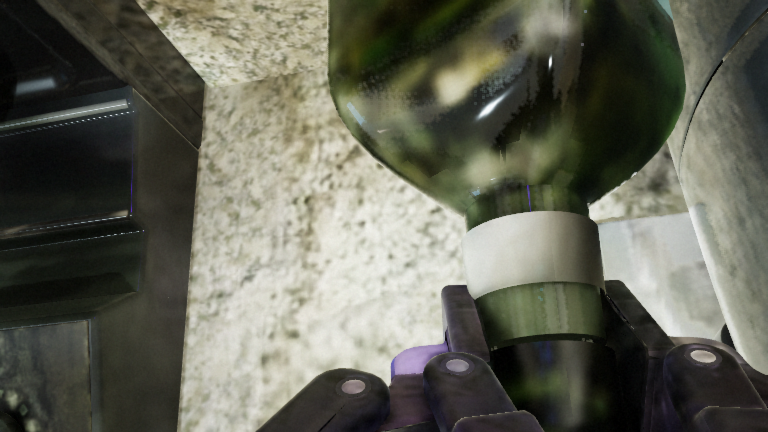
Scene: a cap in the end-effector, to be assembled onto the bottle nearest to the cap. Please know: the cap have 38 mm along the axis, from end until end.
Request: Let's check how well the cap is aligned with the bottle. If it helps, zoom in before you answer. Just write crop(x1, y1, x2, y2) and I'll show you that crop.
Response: crop(420, 192, 660, 432)
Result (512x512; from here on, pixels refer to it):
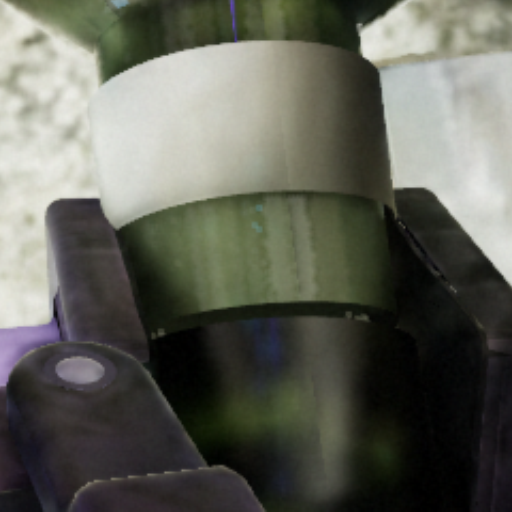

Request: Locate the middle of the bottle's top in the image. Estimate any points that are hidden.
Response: (262, 334)

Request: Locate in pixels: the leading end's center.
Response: (263, 360)

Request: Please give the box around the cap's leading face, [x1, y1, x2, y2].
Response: [113, 316, 417, 397]

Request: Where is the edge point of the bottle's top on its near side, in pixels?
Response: (258, 303)

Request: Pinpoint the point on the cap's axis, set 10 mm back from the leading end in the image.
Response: (275, 459)

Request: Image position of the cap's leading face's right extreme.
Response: (417, 348)

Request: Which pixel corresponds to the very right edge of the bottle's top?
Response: (400, 322)

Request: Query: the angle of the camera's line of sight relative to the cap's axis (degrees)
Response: 75°

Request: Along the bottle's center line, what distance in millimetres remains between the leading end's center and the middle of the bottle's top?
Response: 3 mm

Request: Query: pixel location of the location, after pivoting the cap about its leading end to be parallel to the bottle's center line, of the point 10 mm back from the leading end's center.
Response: (276, 460)

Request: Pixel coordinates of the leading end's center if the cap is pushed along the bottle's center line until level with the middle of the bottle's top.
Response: (259, 335)

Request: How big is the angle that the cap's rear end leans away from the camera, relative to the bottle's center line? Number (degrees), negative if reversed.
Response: -4

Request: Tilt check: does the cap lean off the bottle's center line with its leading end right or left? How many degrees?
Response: 0°

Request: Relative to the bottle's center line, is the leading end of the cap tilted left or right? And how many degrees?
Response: 0°
